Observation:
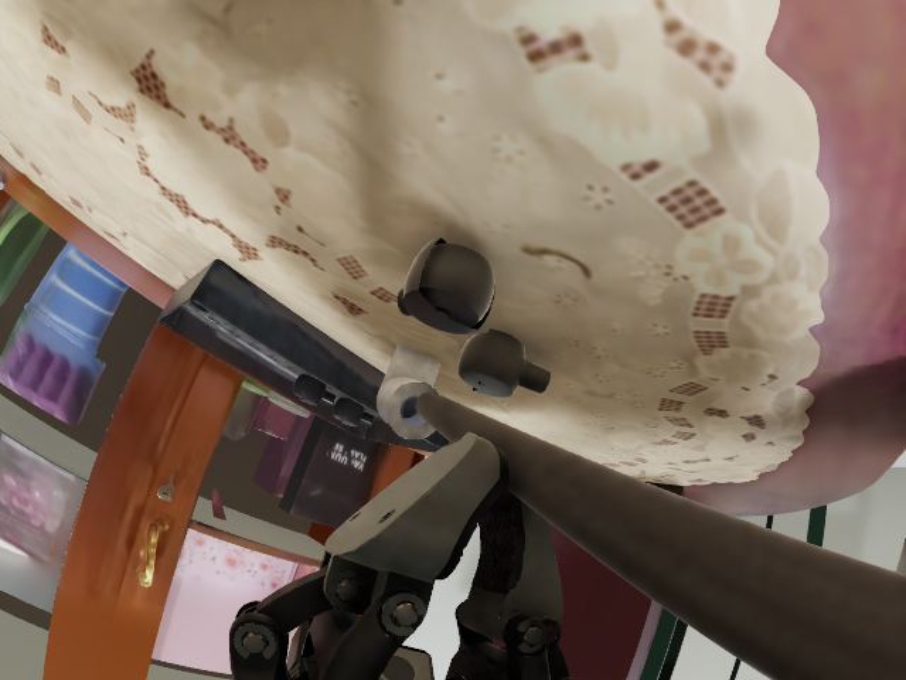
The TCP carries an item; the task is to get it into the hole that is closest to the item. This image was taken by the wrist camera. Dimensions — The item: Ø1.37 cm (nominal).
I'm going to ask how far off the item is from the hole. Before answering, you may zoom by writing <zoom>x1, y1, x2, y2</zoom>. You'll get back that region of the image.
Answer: <zoom>330, 340, 480, 490</zoom>
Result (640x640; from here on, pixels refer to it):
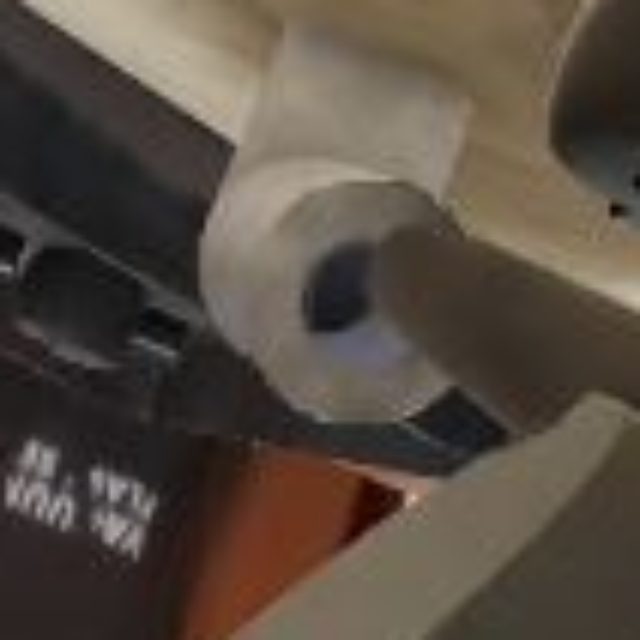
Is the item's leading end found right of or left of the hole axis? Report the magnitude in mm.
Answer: 1.1 mm right
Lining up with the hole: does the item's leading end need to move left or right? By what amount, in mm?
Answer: 1.1 mm left
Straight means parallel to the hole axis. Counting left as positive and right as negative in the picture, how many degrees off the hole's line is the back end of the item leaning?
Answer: 3°
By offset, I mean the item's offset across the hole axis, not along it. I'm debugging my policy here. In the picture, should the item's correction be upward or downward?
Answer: Downward
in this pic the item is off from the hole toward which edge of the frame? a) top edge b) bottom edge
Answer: a
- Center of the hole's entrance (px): (364, 302)
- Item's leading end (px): (420, 277)
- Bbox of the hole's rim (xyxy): [301, 238, 427, 366]
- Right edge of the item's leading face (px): (475, 275)
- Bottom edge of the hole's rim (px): (365, 367)
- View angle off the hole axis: 14 degrees
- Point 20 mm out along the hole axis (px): (400, 324)
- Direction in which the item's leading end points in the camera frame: [-0.24, 0.03, 0.97]
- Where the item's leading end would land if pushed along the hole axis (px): (373, 254)
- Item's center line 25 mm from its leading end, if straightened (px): (480, 305)
